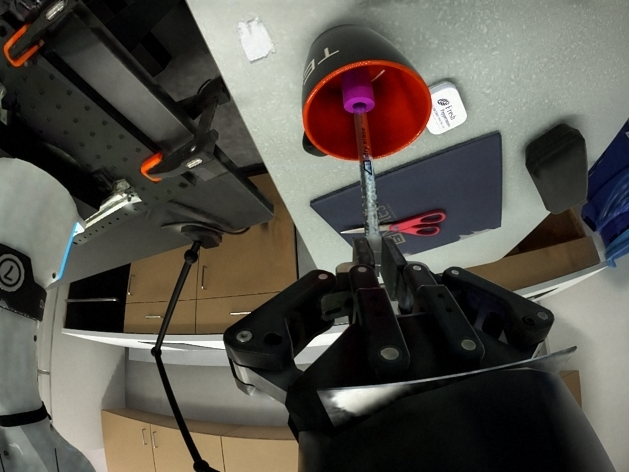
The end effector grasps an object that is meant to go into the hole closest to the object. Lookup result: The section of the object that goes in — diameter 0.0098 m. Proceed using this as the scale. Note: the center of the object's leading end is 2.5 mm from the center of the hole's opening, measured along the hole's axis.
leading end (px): [359, 110]
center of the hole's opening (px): [359, 105]
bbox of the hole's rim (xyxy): [352, 102, 366, 109]
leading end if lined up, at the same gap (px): [359, 108]
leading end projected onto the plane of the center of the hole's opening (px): [359, 107]
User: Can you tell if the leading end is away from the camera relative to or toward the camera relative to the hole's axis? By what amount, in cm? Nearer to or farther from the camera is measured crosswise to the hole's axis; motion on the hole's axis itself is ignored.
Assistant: away, 0.25 cm
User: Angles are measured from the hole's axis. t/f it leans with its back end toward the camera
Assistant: true
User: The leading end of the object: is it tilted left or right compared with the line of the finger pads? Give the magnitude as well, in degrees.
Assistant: left, 1.2°
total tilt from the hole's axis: 8.4°
